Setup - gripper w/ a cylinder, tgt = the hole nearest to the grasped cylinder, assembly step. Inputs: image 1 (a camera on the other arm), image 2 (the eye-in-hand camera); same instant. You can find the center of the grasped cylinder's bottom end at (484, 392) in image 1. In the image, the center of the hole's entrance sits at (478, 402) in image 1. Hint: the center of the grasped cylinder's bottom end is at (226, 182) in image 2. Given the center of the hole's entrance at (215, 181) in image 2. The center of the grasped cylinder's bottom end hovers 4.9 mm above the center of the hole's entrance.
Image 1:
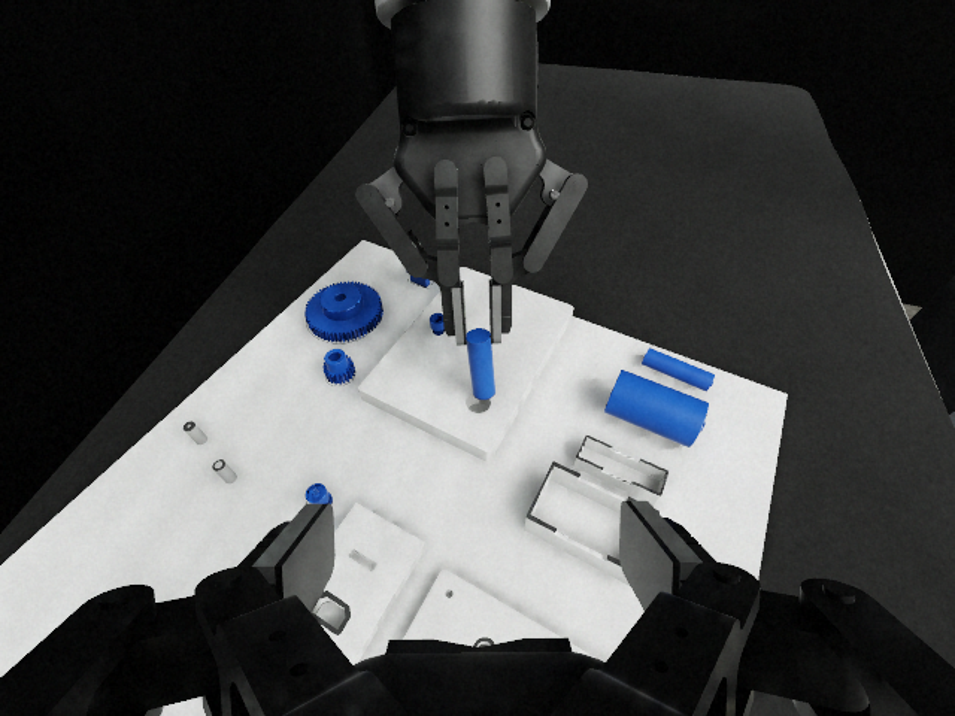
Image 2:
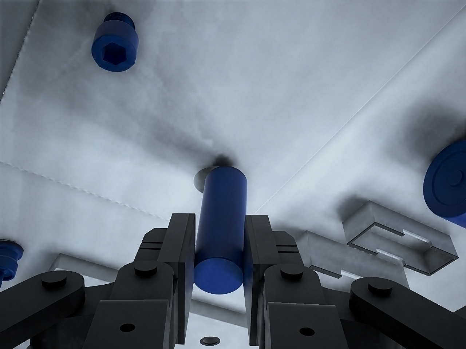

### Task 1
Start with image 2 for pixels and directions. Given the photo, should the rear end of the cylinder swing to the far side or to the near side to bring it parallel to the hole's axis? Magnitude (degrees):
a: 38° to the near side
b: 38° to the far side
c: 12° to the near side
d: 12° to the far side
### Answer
d

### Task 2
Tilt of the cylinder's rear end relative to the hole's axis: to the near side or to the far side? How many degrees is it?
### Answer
near side, 12°

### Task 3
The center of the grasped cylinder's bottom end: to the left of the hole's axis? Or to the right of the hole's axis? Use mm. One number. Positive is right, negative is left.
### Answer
+4.3

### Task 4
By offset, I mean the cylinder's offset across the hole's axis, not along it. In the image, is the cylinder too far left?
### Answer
No

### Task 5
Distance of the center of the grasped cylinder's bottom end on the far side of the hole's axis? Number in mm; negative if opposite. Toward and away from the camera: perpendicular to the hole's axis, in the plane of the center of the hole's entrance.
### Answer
-4.7

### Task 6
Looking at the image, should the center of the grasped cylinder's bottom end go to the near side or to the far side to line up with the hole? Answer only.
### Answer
far side

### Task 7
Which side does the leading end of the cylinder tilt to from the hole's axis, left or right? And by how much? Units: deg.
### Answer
right, 4°

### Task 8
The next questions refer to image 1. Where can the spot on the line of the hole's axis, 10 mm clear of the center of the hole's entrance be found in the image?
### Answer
(478, 394)

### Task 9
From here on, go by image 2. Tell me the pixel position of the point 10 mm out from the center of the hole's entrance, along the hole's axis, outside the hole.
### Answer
(215, 201)

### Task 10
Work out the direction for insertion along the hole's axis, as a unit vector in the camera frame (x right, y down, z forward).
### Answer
[-0.03, -0.72, 0.69]

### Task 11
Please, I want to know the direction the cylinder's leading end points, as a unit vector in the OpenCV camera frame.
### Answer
[0.04, -0.57, 0.82]

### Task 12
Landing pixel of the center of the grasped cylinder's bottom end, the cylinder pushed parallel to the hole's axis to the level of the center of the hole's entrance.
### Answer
(225, 173)

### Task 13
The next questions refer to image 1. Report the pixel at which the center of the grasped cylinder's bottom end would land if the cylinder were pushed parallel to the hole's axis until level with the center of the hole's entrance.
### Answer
(484, 396)

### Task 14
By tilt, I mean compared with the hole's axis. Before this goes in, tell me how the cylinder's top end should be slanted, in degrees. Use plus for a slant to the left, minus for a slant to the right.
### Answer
-5°

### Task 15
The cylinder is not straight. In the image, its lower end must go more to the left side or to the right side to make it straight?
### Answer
left
